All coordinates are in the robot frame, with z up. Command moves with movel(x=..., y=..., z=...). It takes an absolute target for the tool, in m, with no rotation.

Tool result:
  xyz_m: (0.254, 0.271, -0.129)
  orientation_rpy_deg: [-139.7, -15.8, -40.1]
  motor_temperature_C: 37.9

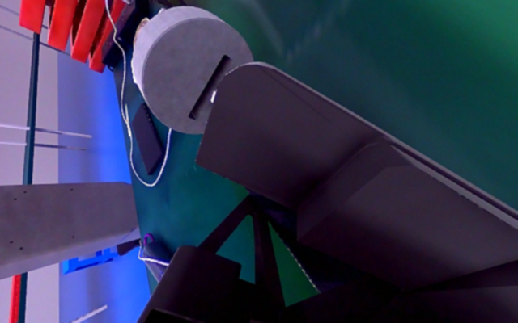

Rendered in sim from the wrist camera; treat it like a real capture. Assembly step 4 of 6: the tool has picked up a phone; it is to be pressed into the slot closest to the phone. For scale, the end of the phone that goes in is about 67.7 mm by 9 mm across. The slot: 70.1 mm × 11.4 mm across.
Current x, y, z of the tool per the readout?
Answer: (0.254, 0.271, -0.129)
